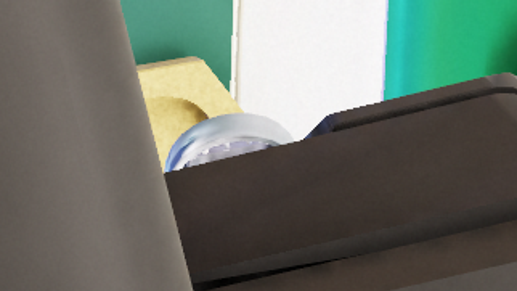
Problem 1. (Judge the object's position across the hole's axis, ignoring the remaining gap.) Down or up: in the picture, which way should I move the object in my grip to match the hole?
down

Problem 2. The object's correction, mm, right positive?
-6.0 mm

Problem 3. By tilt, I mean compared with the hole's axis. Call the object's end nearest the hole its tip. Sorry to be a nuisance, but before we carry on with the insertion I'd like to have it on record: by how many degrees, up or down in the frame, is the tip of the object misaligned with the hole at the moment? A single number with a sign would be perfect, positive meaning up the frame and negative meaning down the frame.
+9°

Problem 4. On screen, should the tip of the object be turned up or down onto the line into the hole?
down

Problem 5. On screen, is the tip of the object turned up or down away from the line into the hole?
up

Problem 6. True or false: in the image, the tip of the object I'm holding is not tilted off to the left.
True

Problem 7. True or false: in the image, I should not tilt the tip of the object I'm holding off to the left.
False

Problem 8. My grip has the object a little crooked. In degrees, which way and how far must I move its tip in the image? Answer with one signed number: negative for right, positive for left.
7°
